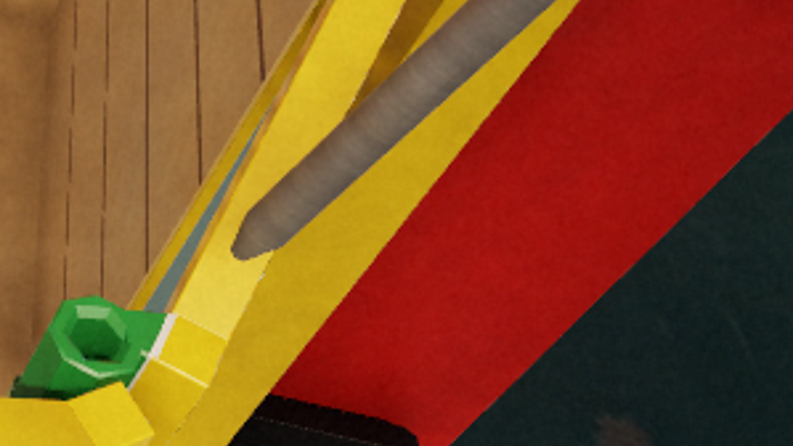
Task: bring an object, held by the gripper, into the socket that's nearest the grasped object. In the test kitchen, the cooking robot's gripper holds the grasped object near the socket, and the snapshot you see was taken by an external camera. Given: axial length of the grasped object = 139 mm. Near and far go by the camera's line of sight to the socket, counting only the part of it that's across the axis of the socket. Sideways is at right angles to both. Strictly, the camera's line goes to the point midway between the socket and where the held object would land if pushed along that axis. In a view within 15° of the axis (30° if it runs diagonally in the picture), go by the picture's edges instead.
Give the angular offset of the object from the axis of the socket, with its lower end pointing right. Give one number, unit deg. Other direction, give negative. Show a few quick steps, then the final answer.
Lower end at [237, 254]
20 mm back along its center line: [397, 105]
If it were straight, that would be at [352, 83]
The difference has a component of 50.4 px right
At about 14.12 px/mm, that's 50.4 / 14.12 = 3.6 mm
Its rear end leans asin(3.6 / 20) = 10° that way, so its lower end points left
Final answer: -10
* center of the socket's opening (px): [98, 334]
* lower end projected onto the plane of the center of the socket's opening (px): [165, 360]
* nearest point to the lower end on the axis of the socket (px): [163, 225]
